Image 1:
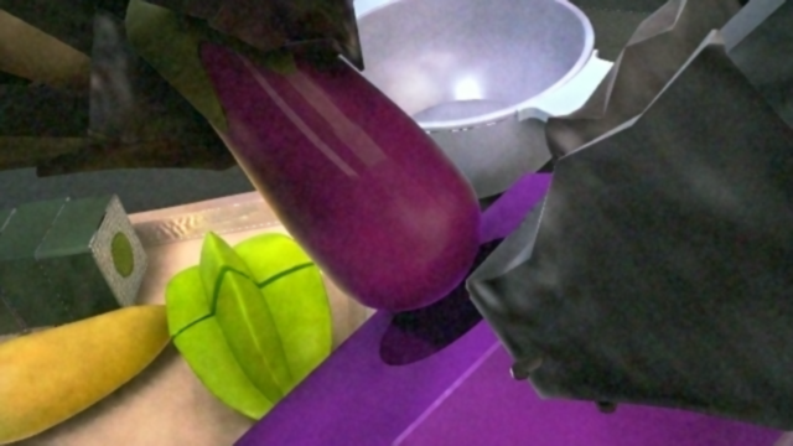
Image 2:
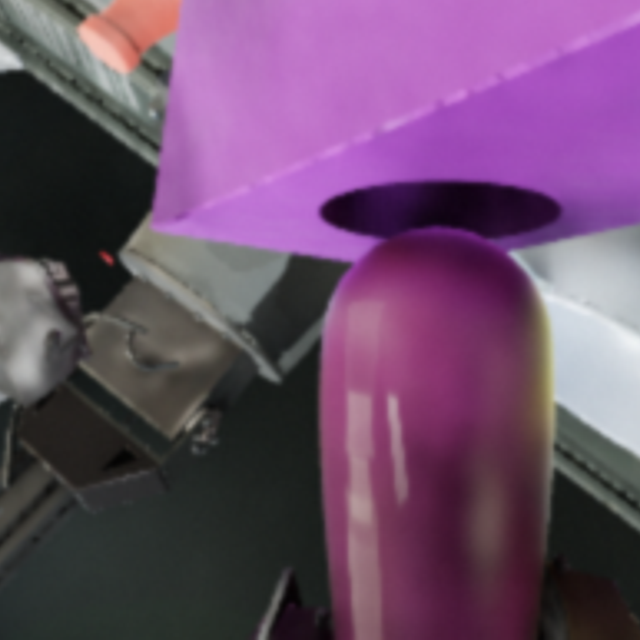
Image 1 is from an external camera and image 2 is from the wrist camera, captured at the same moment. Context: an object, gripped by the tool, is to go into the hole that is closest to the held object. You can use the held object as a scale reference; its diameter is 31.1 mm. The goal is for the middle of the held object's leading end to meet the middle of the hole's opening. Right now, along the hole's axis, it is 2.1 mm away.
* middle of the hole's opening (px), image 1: (451, 298)
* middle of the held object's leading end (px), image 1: (449, 283)
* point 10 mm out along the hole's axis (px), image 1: (418, 258)
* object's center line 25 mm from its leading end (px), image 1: (361, 188)
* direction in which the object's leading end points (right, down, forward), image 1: [0.64, 0.70, 0.31]
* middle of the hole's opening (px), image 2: (440, 215)
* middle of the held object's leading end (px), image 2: (437, 233)
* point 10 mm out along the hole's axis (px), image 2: (440, 286)
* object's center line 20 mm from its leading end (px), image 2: (437, 377)
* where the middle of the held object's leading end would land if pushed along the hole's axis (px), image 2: (437, 218)
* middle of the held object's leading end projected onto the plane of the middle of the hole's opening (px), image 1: (455, 291)
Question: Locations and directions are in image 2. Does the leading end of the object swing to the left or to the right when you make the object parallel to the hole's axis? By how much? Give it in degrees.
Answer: 1 degree left
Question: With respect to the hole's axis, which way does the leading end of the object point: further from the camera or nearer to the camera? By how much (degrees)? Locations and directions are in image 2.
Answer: 5 degrees further
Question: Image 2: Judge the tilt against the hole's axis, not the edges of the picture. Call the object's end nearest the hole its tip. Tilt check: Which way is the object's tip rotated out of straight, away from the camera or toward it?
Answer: The tip is rotated 5° away from the camera.
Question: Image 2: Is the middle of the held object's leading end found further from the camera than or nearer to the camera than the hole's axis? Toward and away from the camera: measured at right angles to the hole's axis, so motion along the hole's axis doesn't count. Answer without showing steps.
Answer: further
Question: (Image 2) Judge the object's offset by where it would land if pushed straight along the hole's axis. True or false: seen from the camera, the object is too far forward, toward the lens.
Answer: False
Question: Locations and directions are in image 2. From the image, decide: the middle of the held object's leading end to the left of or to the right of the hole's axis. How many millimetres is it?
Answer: 0 mm
